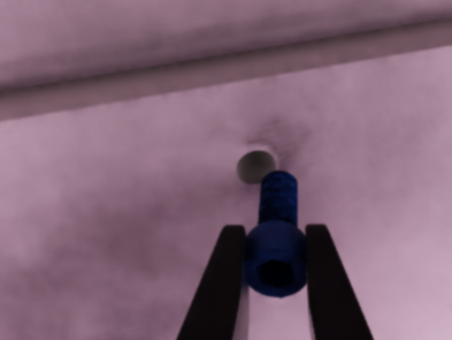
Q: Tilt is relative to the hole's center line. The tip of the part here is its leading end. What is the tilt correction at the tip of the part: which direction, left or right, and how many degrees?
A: Left, 15°
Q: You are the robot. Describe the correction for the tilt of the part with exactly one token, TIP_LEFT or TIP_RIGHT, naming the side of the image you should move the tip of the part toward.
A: TIP_LEFT
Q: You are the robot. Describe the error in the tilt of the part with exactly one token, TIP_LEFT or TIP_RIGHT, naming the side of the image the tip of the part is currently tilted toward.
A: TIP_RIGHT
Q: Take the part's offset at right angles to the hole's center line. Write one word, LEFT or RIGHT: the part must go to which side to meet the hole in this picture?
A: LEFT
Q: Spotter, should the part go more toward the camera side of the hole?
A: Yes
